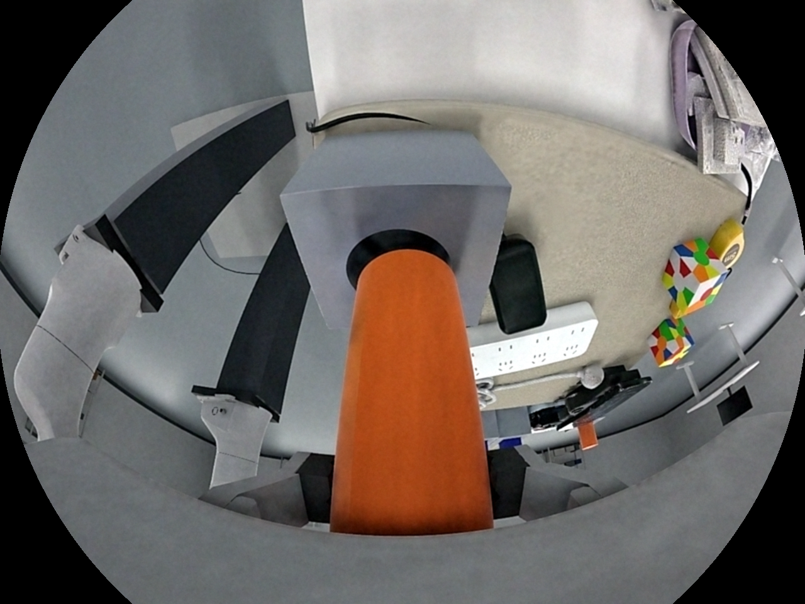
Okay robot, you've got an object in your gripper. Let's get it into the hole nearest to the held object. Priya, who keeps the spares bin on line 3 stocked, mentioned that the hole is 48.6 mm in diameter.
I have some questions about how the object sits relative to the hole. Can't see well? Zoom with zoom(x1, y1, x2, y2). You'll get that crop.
zoom(200, 80, 630, 510)
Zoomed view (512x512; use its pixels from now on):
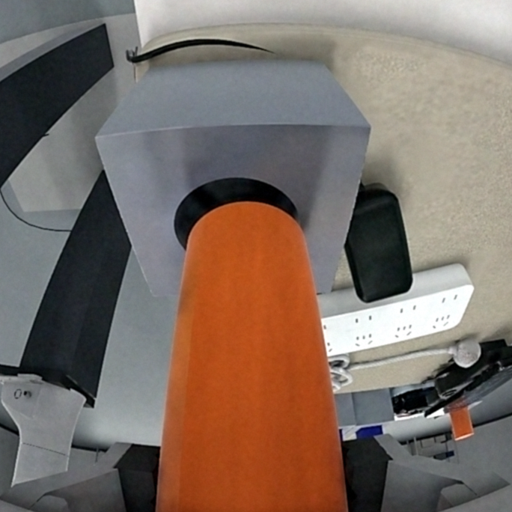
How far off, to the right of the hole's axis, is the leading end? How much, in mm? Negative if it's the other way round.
3.7
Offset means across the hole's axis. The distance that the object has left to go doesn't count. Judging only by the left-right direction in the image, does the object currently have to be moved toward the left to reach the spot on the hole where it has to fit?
Yes
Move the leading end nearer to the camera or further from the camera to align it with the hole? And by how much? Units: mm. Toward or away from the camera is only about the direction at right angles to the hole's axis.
4.2 mm nearer
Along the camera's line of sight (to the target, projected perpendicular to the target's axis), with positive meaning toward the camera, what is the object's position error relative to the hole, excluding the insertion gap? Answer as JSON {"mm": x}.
{"mm": -4.2}
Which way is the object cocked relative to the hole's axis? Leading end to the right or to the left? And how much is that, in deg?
0°
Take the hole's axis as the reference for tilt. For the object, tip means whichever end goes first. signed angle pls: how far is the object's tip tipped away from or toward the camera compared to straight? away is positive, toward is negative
+4°
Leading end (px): (246, 249)
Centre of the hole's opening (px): (236, 229)
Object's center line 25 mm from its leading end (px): (247, 300)
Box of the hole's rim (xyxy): [174, 177, 300, 269]
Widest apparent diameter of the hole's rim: 125 px
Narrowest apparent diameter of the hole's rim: 92 px
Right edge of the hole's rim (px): (300, 228)
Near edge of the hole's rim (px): (235, 176)
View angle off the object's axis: 43°
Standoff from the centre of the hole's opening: 6.7 mm
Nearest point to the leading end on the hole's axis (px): (236, 241)
